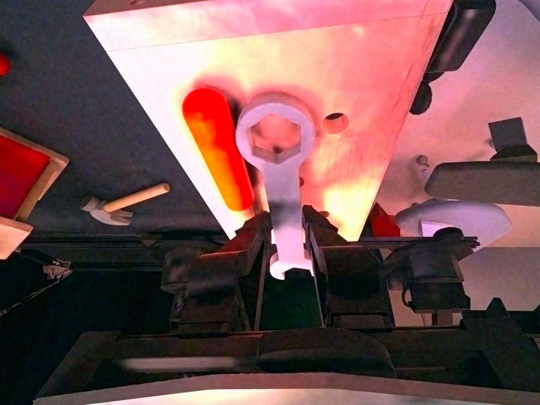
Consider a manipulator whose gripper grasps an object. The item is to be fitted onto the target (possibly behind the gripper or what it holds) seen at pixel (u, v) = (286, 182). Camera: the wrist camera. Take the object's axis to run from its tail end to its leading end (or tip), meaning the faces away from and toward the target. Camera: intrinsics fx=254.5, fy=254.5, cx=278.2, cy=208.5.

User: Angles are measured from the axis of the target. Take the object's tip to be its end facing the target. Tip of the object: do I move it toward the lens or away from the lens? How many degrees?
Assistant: Toward the lens, 10°

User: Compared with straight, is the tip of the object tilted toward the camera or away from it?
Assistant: The tip is tilted 10° away from the camera.

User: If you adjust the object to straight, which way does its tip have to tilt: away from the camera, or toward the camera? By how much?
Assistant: Toward the camera, 10 degrees

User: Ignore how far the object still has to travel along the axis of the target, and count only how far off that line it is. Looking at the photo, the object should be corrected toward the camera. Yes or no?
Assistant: Yes

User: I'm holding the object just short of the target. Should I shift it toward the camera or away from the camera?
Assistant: I should shift it toward the camera.
